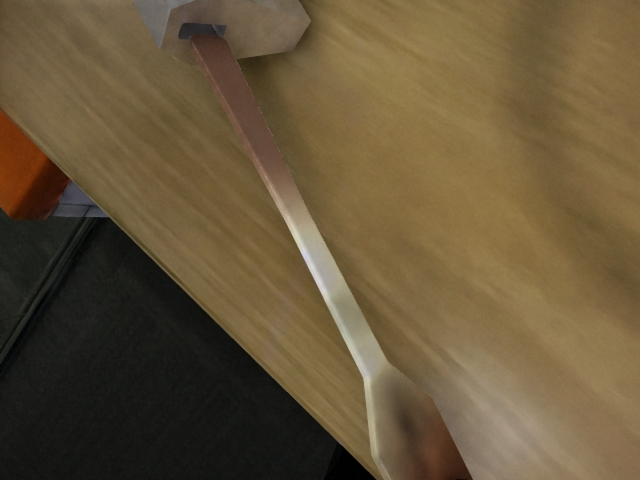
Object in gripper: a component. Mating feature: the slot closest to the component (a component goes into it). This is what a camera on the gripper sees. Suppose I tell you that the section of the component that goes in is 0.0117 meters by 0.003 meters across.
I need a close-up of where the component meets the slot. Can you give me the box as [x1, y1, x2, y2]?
[120, 0, 300, 180]
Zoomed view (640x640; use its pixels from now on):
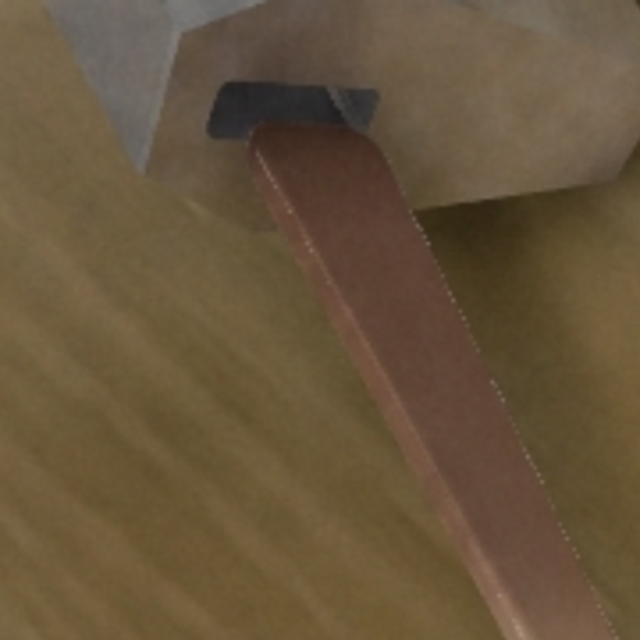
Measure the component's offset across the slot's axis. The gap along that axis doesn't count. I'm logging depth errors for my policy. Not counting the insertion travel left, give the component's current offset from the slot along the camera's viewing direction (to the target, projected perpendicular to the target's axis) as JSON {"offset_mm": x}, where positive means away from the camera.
{"offset_mm": 1}
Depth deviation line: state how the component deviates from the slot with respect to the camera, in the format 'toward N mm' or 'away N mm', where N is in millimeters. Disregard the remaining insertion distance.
away 1 mm
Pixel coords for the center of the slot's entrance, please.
(295, 113)
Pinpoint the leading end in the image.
(302, 132)
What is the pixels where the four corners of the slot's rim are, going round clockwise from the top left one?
(220, 79), (384, 90), (361, 144), (202, 139)
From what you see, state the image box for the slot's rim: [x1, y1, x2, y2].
[202, 79, 384, 144]
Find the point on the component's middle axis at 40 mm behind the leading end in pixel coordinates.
(520, 555)
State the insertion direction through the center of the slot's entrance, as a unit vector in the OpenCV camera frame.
[-0.49, -0.87, 0.09]
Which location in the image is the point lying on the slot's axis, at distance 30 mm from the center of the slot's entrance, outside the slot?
(475, 428)
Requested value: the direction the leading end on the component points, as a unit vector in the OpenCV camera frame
[-0.46, -0.88, 0.12]
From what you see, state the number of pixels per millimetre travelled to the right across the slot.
12.5
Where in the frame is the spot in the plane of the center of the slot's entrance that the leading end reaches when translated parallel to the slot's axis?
(299, 127)
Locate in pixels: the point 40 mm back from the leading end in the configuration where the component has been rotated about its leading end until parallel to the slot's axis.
(540, 549)
